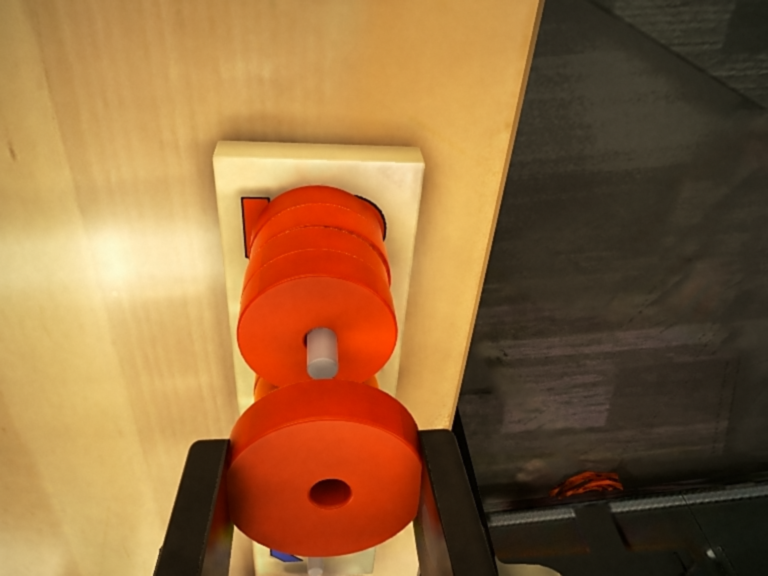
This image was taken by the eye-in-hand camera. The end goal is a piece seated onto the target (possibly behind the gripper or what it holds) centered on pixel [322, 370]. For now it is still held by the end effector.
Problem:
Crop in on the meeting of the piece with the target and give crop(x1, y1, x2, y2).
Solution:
crop(200, 220, 530, 550)
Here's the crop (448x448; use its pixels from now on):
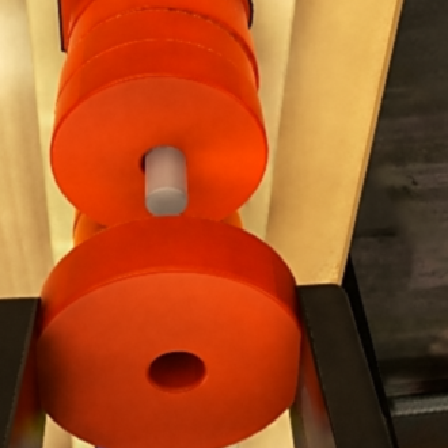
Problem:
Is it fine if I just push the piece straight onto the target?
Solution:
Not yet. Tilt the piece's back end 6° away from the viewer, pivoting on its leading end. Move the piece 2.1 mm toward the viewer. Then push it straight on.
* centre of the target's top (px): (166, 204)
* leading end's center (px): (170, 314)
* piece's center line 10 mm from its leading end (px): (171, 371)
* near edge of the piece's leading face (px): (168, 213)
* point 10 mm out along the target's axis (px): (167, 252)
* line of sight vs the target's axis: 45°
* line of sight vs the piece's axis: 47°
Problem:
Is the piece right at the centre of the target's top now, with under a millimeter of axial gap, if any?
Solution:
no
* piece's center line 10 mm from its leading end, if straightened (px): (172, 375)
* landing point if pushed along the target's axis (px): (168, 213)
